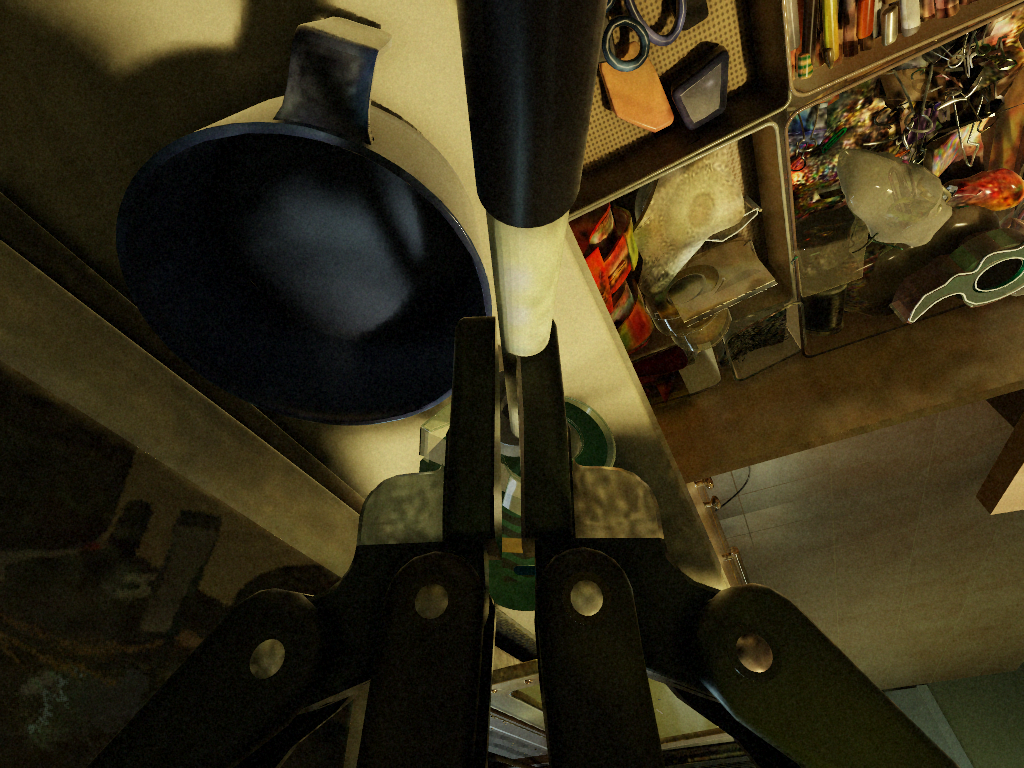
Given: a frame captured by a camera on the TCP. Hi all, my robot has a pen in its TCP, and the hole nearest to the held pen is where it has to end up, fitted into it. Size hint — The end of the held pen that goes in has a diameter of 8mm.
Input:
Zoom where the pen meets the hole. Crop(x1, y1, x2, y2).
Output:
crop(460, 360, 590, 490)
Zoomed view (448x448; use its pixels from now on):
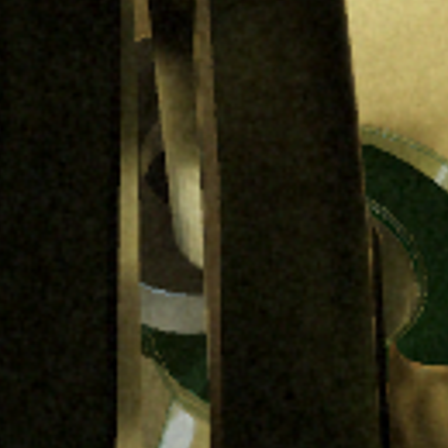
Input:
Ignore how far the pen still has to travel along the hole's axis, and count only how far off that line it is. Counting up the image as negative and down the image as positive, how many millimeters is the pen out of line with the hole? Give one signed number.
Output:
+8.3 mm
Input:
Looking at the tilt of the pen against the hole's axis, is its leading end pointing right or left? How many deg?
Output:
Unclear from this view: probably between 17.0° left and 35.0° right. I'd look again from closer, or from another side.
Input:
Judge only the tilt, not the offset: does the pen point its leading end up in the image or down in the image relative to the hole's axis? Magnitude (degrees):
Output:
Hard to tell from this view: somewhere between 32.0° up and 19.0° down. I'd look again from closer, or from another side.
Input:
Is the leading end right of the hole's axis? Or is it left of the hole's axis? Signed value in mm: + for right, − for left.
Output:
1.8
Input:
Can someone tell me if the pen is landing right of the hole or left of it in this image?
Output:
It's landing right of it.
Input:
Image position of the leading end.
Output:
[217, 230]
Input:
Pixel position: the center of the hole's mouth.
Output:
[195, 158]
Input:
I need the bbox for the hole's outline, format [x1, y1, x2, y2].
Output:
[141, 105, 249, 212]
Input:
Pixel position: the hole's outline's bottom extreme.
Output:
[195, 212]
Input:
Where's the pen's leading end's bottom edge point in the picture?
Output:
[217, 273]
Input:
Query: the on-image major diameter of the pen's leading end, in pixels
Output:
86 px
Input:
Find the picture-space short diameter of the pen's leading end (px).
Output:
84 px
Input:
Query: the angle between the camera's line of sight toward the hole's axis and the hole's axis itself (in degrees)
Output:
11.1°
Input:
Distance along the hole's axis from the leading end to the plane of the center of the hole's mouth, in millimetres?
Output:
Unclear from nearly end-on: about 0 to 12 mm. A side view would settle it.
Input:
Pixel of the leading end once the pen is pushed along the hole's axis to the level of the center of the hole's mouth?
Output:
[214, 242]
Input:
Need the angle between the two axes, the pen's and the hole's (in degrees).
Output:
2.7°
